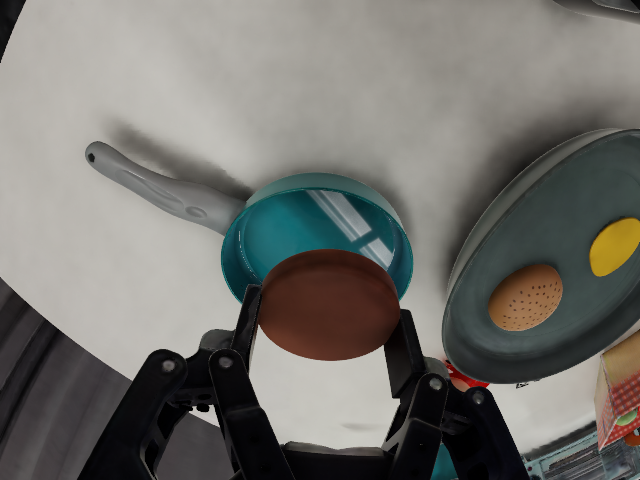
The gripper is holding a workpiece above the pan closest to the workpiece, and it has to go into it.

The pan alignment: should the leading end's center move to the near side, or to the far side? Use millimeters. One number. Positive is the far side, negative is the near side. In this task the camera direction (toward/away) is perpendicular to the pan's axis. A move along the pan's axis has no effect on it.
16.4

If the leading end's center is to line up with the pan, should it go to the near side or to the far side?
far side

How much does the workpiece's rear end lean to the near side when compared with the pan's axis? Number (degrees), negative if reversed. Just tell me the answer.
0

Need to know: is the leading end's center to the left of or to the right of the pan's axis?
right

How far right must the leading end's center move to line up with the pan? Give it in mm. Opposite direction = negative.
-7.7

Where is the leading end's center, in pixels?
(329, 301)

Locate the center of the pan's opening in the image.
(315, 275)

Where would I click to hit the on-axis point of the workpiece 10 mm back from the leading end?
(329, 317)

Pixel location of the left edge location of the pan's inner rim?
(223, 270)

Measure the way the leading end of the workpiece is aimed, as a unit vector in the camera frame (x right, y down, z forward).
[0.04, -0.59, 0.80]

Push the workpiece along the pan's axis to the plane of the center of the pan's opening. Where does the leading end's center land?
(330, 254)

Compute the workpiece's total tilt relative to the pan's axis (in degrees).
0°

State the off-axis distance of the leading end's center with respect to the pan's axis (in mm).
18.1 mm
